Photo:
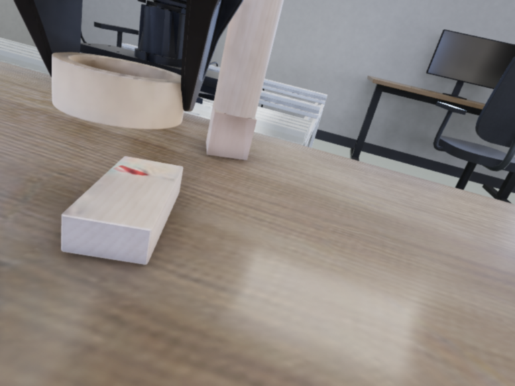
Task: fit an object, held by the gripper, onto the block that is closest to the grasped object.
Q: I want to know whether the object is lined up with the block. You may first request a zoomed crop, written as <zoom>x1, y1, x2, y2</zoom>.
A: <zoom>0, 30, 260, 290</zoom>
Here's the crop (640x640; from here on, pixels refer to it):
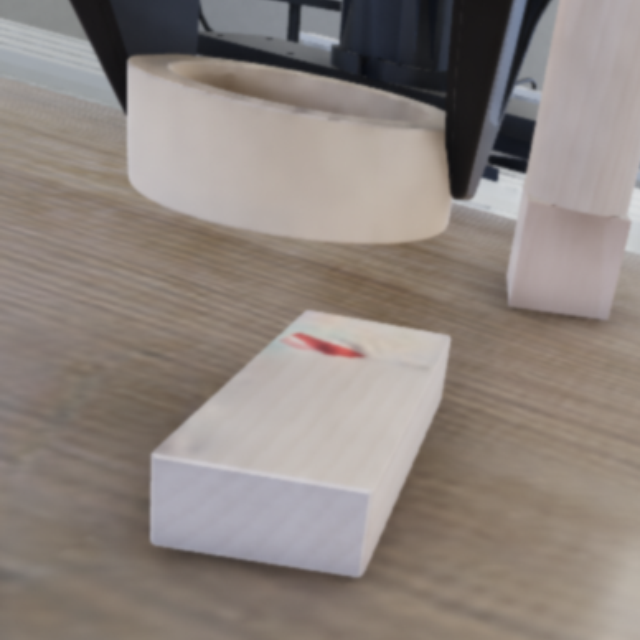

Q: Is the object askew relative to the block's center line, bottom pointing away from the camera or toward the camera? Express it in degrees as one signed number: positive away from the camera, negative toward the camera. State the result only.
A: -1

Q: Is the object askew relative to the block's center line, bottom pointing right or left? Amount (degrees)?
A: Left, 1°

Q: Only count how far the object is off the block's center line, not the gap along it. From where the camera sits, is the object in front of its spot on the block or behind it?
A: in front

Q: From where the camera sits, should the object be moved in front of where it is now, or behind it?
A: behind

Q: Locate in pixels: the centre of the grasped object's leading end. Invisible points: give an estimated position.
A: (299, 199)

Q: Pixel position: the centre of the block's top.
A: (332, 380)

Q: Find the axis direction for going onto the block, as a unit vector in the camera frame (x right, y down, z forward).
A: [-0.21, 0.89, 0.40]

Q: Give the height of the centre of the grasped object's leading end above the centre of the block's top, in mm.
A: 31 mm

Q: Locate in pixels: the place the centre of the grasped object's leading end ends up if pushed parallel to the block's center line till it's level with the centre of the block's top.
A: (289, 391)

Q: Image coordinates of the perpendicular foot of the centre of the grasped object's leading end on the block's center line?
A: (346, 197)
